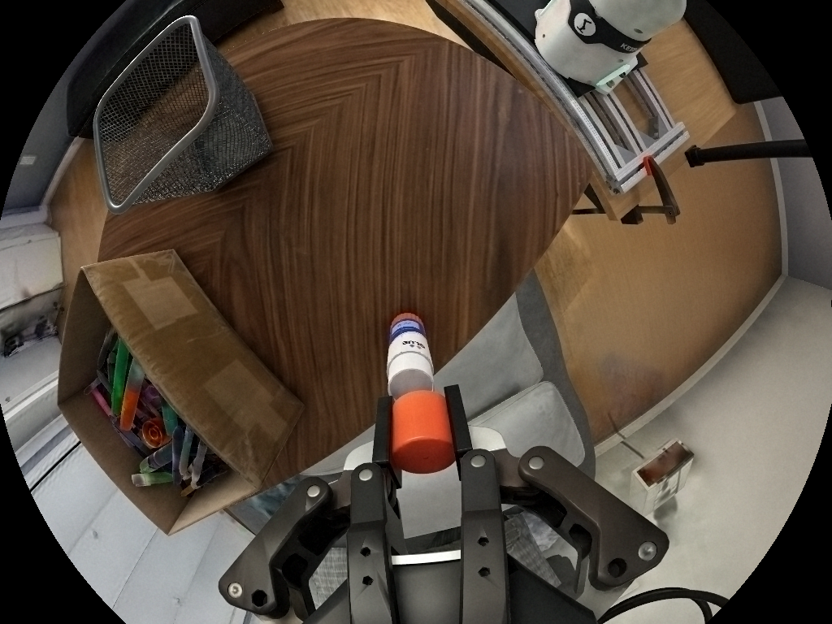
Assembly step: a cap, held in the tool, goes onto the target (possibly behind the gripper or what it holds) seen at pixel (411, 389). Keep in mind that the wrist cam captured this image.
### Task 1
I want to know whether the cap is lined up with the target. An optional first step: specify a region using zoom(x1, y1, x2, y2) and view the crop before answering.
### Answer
zoom(360, 350, 490, 480)
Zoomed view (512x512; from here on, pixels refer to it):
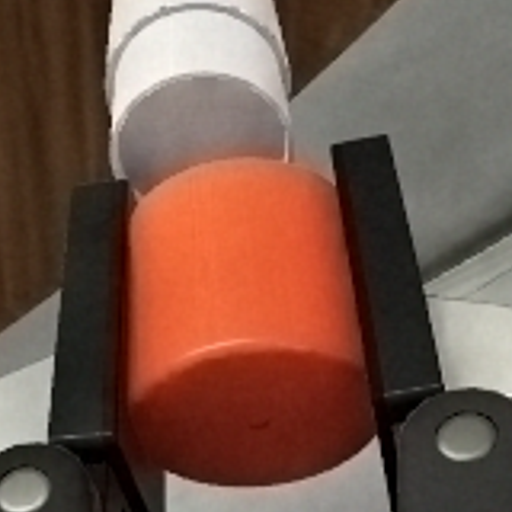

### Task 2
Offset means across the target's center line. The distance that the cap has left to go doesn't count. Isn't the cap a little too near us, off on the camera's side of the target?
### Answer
No

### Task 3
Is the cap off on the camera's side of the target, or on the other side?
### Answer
the other side

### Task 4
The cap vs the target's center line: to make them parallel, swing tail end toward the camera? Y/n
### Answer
Yes

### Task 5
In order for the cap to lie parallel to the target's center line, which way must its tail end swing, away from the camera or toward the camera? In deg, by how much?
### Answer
Toward, 13°
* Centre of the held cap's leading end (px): (241,240)
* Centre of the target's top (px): (202,154)
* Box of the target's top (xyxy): [110, 71, 294, 230]
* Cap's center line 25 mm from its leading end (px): (257,417)
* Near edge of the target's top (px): (194,71)
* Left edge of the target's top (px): (109,161)
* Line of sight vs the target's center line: 30°
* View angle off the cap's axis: 47°
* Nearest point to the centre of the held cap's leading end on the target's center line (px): (206,216)
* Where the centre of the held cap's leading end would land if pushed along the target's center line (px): (234,176)
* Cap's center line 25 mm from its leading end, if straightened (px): (257,381)
